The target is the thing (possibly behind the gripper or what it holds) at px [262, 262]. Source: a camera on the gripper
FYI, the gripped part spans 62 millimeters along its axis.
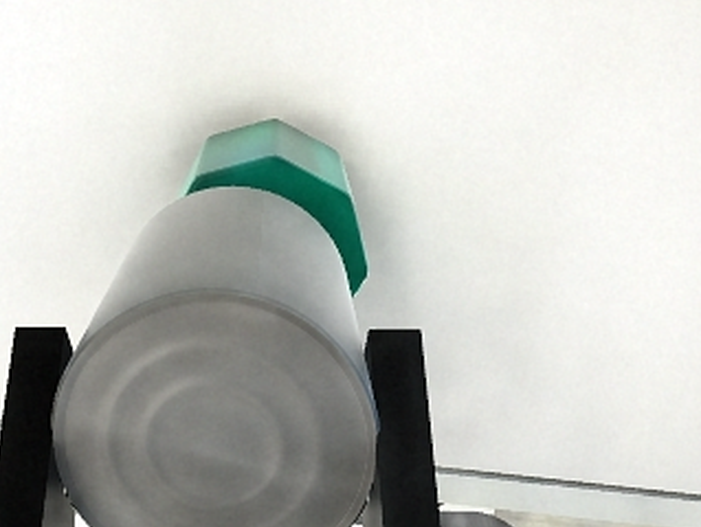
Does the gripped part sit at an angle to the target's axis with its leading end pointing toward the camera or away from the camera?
away

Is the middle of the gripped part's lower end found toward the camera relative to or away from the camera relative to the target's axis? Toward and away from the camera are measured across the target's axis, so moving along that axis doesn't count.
away

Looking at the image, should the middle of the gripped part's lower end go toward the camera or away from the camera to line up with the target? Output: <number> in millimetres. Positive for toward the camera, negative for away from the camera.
4.7

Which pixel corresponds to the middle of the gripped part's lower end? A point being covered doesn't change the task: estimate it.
[233, 299]

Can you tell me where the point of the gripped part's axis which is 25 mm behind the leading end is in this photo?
[226, 347]

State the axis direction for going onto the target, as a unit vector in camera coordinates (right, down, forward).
[0.07, -0.42, 0.91]

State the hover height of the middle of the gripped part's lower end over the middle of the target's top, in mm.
8.9

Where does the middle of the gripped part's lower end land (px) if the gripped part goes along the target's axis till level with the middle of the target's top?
[234, 283]
